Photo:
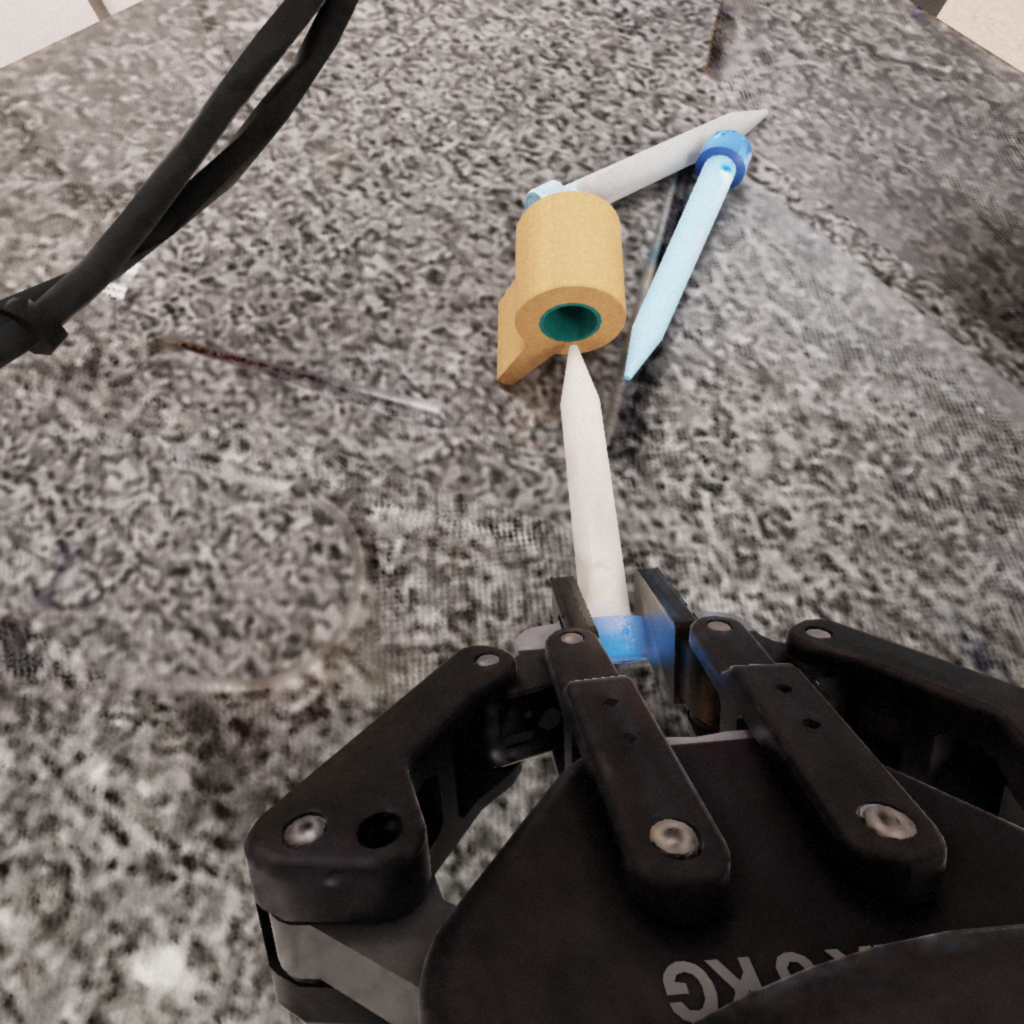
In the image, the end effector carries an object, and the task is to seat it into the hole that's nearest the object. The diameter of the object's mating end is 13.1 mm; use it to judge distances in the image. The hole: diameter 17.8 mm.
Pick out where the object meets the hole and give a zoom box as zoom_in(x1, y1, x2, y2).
zoom_in(430, 290, 670, 530)
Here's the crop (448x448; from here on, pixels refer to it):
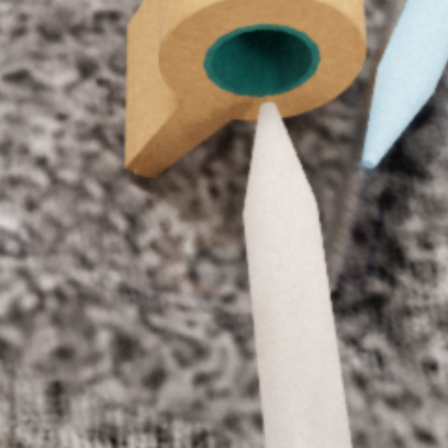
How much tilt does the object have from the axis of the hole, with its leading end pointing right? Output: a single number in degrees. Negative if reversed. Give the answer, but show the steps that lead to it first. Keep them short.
Leading end at (267, 106)
50 mm back along its center line: (297, 355)
If it were straight, that would be at (275, 359)
The difference has a component of 22.6 px right
At about 5.94 px/mm, that's 22.6 / 5.94 = 3.8 mm
Its back end leans asin(3.8 / 50) = 4° that way, so its leading end points left
Answer: -4
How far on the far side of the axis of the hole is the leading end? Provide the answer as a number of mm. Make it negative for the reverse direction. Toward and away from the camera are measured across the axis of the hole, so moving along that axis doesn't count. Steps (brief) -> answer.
Leading end at (267, 106), hole at (261, 62)
Gap along the axis ≈ 3.7 mm
Pushed straight in, it lands at (267, 90)
Its miss has a component of 28.1 px away from the camera
Scale that way ≈ 3.35 px/mm
Offset = 28.1 / 3.35 = 8.4 mm
Answer: 8.4
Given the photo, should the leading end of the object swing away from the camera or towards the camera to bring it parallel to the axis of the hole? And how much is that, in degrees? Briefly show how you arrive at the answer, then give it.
Leading end at (267, 106)
50 mm back along its center line: (297, 355)
If it were straight, that would be at (275, 359)
The difference has a component of 2.3 px towards the camera
At about 2.15 px/mm, that's 2.3 / 2.15 = 1.1 mm
Its back end leans asin(1.1 / 50) = 1° that way, so its leading end points away from the camera
Answer: Towards, 1°
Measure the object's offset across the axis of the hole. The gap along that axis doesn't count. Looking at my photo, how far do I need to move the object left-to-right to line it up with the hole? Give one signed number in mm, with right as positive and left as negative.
-0.9 mm
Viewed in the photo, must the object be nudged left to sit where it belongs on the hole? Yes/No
Yes
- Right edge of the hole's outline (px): (313, 58)
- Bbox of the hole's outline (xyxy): [210, 28, 312, 92]
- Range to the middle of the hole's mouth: 20.4 cm
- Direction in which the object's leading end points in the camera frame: [-0.06, -0.94, 0.34]
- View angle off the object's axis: 55°
